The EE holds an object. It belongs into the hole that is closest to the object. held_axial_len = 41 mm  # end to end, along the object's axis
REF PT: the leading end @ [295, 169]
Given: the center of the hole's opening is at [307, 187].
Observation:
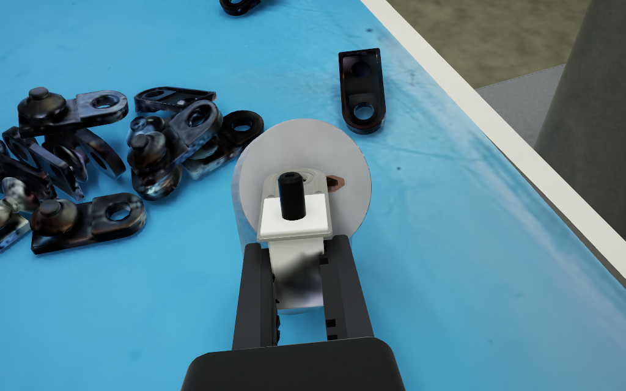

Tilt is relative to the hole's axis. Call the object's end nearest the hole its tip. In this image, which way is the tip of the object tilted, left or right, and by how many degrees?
Right, 11 degrees

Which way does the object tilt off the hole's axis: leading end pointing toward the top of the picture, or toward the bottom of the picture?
up

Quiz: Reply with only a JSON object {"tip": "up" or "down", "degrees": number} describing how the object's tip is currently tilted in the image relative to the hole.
{"tip": "up", "degrees": 25}

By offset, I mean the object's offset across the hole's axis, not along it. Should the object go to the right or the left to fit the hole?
It should go to the right.

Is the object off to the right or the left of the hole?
It's off to the left.

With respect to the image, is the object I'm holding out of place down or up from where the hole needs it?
up

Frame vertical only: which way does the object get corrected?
Toward the bottom
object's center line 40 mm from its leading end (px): [294, 236]
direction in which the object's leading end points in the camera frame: [-0.02, -0.41, 0.91]
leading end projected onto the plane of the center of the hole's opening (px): [294, 169]
